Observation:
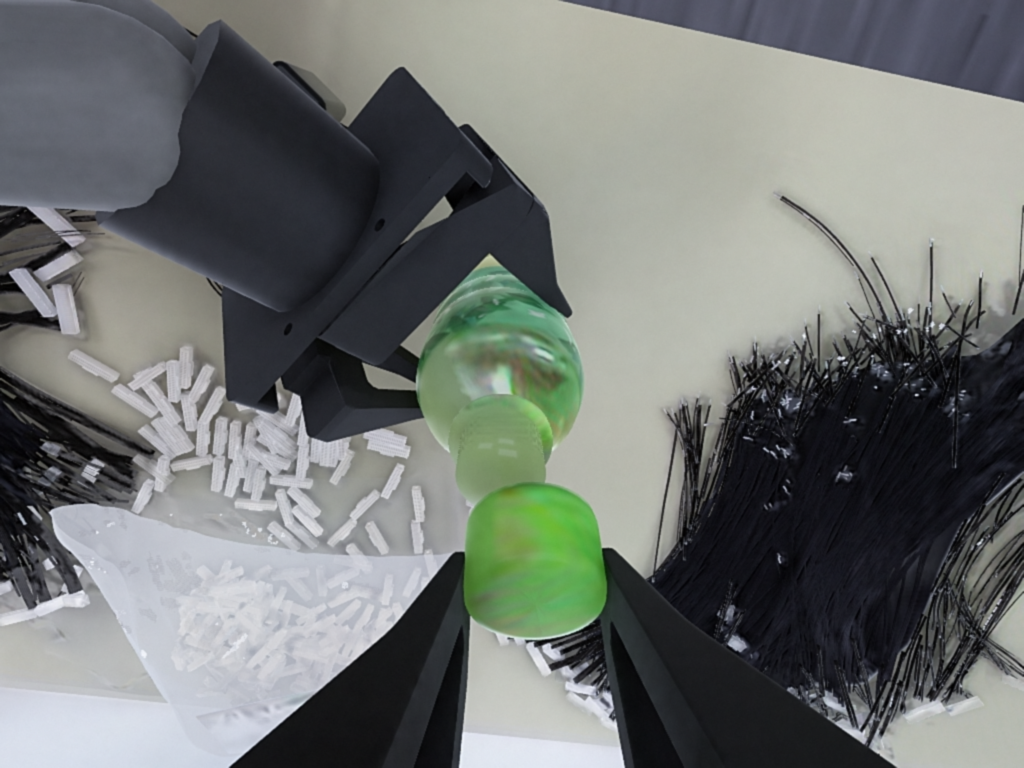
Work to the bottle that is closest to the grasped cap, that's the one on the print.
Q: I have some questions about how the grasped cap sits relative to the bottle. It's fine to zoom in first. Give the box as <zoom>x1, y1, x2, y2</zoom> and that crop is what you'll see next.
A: <zoom>430, 360, 730, 660</zoom>
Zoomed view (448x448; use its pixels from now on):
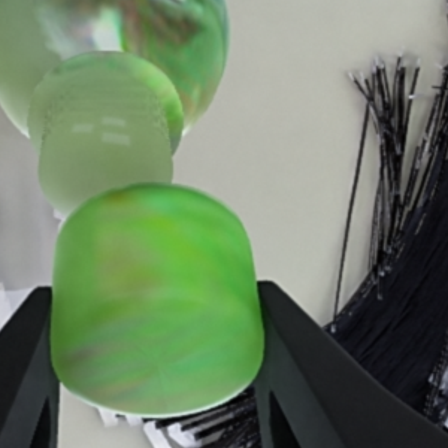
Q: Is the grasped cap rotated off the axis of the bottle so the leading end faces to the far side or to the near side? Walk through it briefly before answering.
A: If it were straight, the grasped cap would be seen about 39° from end-on
It's seen about 51° from end-on
Its back end leans 51 - 39 = 12° to the far side, so its leading end points to the near side
=> near side
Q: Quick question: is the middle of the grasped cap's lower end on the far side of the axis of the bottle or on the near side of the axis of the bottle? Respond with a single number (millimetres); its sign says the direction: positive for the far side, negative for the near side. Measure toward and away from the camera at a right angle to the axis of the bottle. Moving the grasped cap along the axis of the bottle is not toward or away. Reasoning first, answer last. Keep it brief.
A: Leading end at (151,249), bottle at (105,172)
Gap along the axis ≈ 20.0 mm
Pushed straight on, it lands at (146,175)
Its miss has a component of 4.0 px to the far side
Scale that way ≈ 4.73 px/mm
Offset = 4.0 / 4.73 = 0.8 mm
=> 0.8
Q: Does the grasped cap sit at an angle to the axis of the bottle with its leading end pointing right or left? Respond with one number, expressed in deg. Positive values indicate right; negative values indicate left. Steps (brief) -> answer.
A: Leading end at (151,249)
10 mm back along its center line: (154,305)
If it were straight, that would be at (154,295)
The difference has a component of 0.5 px left
At about 6.99 px/mm, that's 0.5 / 6.99 = 0.1 mm
Its back end leans asin(0.1 / 10) = 1° that way, so its leading end points right
=> 1
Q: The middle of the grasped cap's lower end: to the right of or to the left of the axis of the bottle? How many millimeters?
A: right, 7.3 mm
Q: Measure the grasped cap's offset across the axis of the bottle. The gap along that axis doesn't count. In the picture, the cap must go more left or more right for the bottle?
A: More left
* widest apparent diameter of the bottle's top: 136 px
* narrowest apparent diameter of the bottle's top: 114 px
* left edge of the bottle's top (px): (37,174)
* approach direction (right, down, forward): [-0.01, -0.40, 0.92]
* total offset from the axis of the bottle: 7.3 mm
